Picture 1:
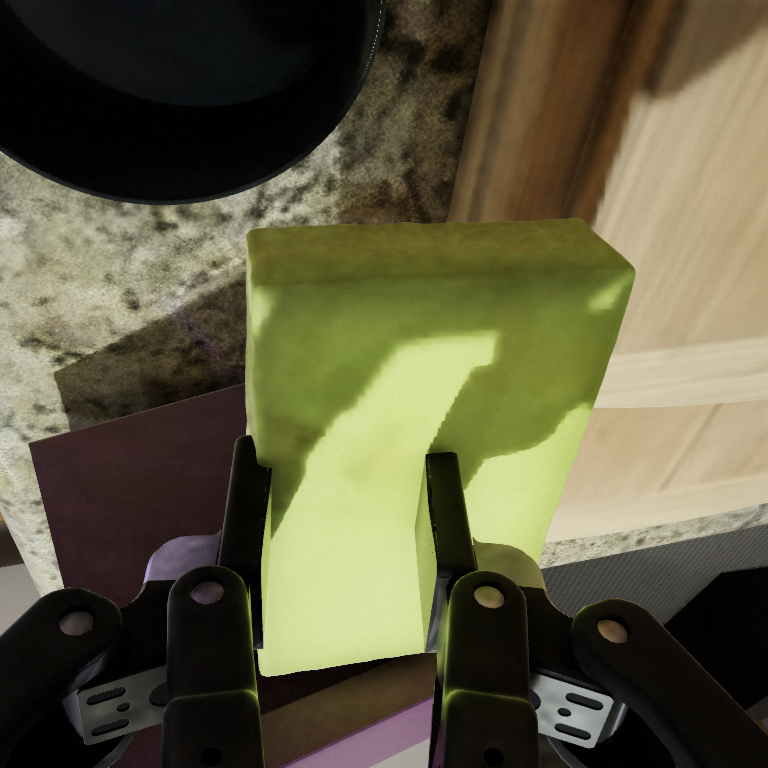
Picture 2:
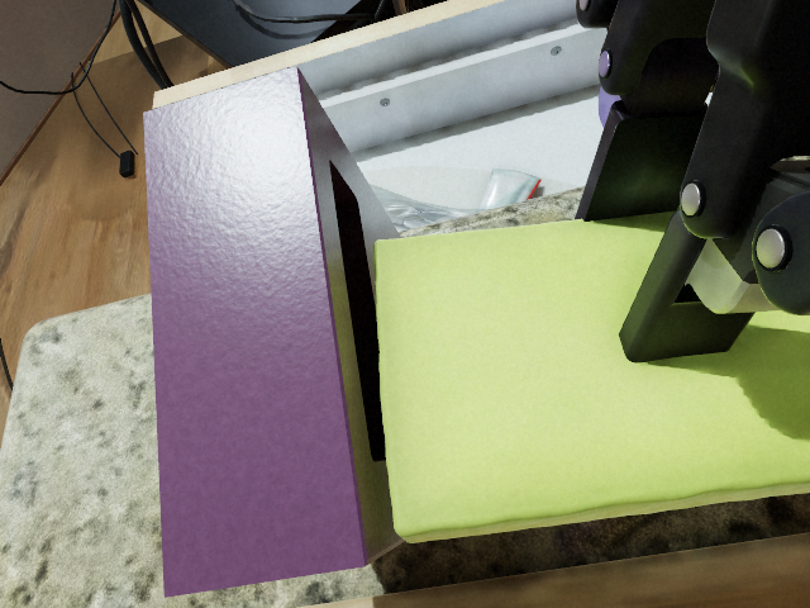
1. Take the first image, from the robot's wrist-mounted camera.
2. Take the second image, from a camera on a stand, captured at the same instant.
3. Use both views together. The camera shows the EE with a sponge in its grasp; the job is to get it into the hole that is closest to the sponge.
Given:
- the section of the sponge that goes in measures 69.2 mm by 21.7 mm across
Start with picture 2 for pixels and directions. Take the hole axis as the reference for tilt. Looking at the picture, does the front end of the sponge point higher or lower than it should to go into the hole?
higher
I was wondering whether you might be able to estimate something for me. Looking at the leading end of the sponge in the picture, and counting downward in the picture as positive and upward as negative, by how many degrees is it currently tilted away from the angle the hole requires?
-5.6°
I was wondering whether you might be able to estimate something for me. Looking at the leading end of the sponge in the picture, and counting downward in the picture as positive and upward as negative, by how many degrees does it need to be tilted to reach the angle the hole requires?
+5.6°
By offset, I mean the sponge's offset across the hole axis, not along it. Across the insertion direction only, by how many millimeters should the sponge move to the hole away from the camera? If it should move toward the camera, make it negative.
+9.9 mm
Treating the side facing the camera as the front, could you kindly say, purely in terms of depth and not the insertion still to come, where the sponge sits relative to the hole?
In front of it
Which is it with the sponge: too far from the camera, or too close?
Too close to the camera, 9.9 mm.
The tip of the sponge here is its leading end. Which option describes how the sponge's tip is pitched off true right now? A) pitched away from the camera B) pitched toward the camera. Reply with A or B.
B
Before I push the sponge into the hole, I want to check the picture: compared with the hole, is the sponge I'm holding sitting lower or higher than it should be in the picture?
lower
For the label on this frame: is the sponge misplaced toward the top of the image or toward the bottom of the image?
Bottom
